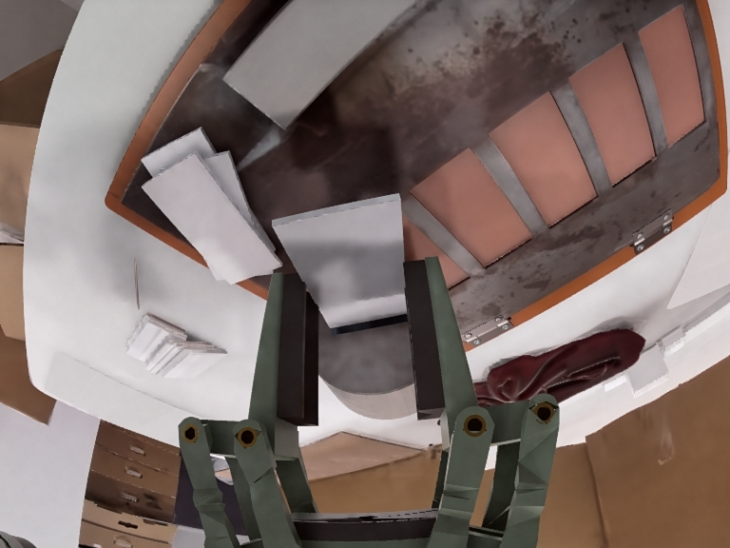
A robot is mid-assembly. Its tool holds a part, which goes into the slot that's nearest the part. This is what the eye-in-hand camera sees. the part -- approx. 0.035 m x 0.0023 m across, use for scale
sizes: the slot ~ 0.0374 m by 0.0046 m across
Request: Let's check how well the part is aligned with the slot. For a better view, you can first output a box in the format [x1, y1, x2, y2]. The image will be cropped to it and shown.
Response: [240, 100, 480, 340]
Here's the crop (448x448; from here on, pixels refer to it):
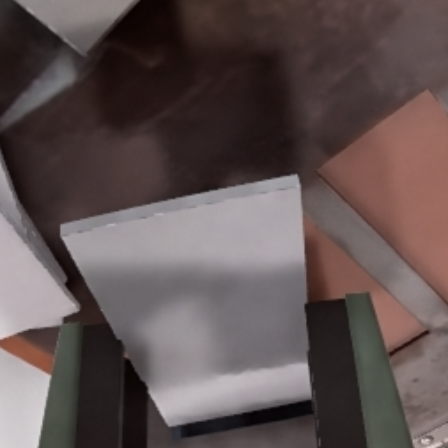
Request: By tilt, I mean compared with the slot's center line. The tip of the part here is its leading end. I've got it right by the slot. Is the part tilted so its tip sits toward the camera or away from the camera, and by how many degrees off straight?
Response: Tip away from the camera, 13°
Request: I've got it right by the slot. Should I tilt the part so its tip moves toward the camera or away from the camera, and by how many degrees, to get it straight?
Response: Tip toward the camera, 13°
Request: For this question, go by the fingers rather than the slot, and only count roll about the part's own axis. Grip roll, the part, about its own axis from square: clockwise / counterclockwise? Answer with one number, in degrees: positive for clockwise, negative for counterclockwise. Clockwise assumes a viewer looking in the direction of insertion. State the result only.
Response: -6
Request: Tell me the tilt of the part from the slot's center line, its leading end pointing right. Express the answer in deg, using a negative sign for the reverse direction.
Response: -2
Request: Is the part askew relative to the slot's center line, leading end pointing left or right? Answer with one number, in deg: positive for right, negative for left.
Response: -2
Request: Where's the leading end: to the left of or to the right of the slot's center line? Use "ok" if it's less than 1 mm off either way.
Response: Left
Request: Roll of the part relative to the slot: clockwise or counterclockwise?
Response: Counterclockwise
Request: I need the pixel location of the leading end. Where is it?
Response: (239, 409)
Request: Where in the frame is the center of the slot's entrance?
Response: (254, 417)
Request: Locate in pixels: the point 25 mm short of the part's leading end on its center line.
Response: (225, 362)
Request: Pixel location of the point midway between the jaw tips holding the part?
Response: (219, 341)
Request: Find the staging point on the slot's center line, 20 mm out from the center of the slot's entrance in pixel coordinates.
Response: (235, 367)
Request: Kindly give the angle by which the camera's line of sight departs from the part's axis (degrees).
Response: 24
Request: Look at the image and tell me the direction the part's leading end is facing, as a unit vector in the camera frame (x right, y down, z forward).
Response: [0.12, 0.49, 0.86]
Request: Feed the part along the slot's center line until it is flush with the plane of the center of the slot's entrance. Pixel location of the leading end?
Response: (244, 420)
